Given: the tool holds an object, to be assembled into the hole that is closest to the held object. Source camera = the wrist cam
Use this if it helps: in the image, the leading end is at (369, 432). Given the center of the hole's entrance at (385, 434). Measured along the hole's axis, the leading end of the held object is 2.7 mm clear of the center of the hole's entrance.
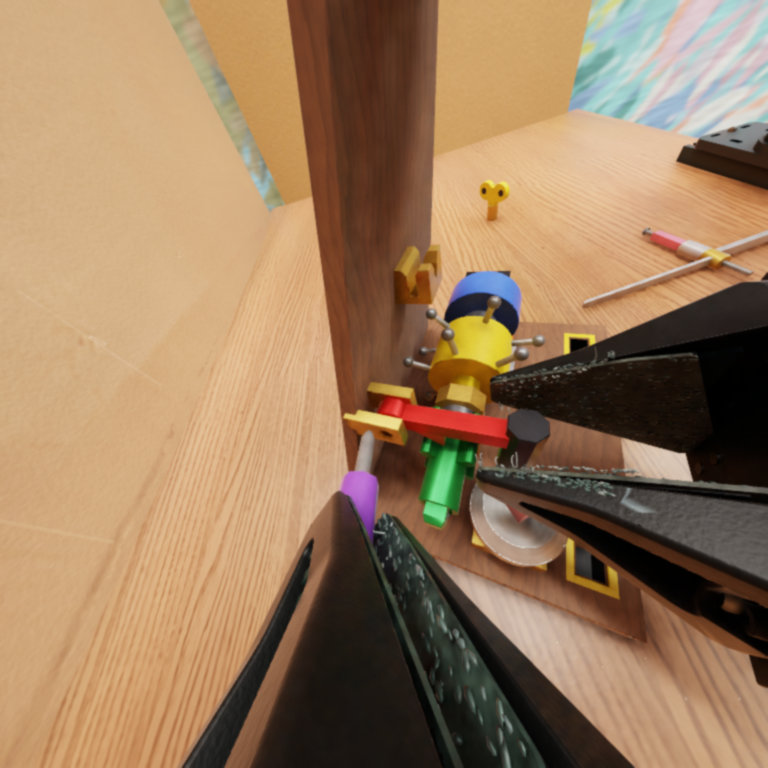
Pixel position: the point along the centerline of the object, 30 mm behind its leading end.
(358, 494)
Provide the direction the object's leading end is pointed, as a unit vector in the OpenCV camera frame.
[0.08, -0.58, 0.81]
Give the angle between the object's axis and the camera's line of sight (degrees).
47 deg
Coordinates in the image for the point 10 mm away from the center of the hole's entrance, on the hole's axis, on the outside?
(378, 455)
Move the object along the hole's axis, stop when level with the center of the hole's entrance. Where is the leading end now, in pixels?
(371, 426)
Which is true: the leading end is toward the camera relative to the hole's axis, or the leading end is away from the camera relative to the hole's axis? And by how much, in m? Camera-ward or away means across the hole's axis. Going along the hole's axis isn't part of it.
toward, 0.0027 m
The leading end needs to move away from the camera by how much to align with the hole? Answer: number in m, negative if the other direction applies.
+0.0027
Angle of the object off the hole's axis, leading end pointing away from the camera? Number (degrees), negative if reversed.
+24
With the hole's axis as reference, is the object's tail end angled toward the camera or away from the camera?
toward
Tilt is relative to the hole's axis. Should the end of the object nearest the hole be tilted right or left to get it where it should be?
right
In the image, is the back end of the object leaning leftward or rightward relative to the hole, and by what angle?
Rightward, 10°
